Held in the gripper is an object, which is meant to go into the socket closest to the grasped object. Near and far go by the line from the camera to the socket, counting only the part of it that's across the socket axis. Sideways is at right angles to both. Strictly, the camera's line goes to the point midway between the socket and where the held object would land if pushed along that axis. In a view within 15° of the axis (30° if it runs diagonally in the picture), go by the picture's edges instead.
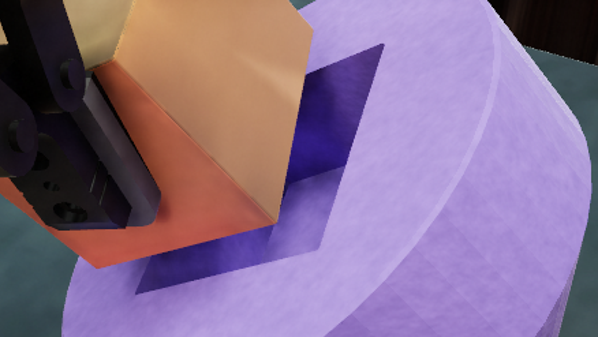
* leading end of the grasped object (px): (206, 150)
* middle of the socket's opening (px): (259, 170)
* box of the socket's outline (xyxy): [131, 41, 387, 299]
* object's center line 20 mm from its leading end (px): (147, 96)
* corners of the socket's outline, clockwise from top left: (215, 111), (387, 41), (318, 249), (131, 299)
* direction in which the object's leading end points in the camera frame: [0.56, 0.54, 0.62]
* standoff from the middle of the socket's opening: 7.1 mm
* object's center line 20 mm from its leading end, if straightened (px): (144, 91)
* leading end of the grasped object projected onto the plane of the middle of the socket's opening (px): (227, 170)
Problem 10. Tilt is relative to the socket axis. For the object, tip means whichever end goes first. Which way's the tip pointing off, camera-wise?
Away from the camera.
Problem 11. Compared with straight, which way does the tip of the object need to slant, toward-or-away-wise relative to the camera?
Toward the camera
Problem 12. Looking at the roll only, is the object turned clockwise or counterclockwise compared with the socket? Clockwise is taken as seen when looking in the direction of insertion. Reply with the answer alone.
counterclockwise
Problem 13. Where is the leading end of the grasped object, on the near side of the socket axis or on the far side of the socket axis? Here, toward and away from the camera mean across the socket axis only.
far side
